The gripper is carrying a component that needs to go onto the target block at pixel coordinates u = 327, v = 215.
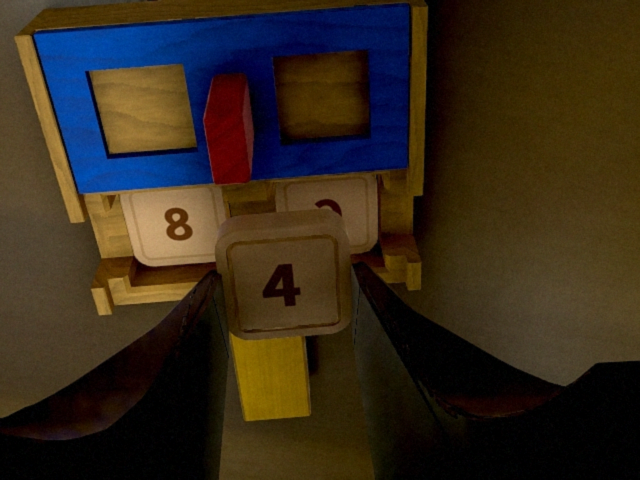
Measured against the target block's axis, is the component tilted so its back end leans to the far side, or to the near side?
near side
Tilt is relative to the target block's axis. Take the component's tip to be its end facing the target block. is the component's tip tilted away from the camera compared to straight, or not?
yes
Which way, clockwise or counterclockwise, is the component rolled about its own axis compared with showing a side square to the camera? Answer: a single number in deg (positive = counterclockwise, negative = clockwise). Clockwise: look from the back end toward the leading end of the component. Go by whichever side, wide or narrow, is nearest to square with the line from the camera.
3
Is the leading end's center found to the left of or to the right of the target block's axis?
left
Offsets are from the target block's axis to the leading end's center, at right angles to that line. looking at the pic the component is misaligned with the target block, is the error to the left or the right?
to the left
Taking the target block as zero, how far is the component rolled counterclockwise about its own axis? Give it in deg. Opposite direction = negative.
0
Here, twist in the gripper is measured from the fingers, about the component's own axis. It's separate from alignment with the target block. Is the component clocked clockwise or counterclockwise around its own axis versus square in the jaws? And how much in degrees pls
counterclockwise, 2 degrees
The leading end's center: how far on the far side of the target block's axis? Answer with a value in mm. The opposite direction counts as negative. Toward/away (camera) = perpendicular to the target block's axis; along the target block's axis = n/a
-11.0
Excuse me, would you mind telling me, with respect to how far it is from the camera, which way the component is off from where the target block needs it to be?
Too near the camera
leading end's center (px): [285, 267]
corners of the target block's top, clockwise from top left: [271, 174], [377, 165], [379, 253], [281, 261]
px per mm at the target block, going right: 3.6
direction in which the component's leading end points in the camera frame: [-0.06, -0.48, 0.87]
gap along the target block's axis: 38.9 mm
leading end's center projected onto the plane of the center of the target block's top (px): [283, 183]
